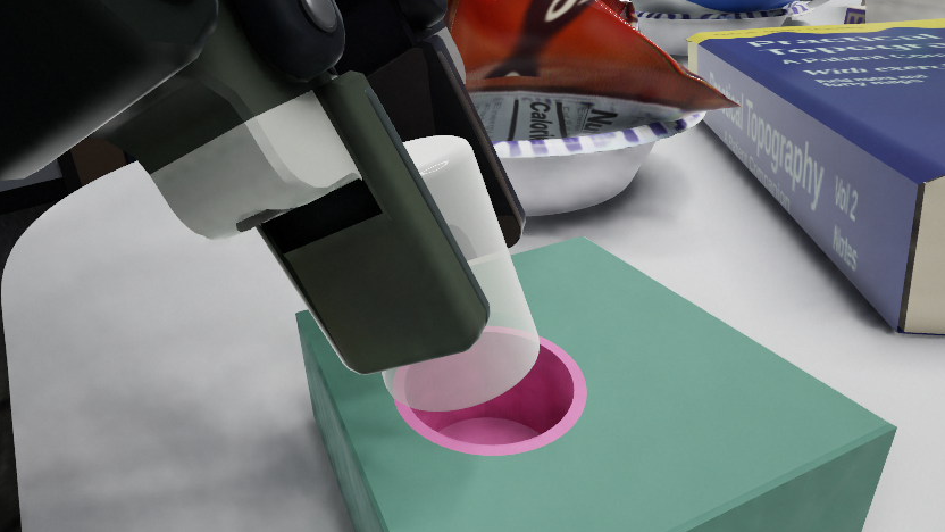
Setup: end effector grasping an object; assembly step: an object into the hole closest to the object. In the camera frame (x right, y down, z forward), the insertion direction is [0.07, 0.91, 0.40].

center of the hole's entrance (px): x=487, y=381
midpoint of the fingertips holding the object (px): x=448, y=295
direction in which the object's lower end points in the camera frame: [0.29, 0.90, 0.33]
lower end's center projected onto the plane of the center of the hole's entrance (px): x=461, y=381
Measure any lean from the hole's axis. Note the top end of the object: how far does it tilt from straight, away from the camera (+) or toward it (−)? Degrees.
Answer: 3°
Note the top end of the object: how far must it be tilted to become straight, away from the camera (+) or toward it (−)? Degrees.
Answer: -3°
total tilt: 13°
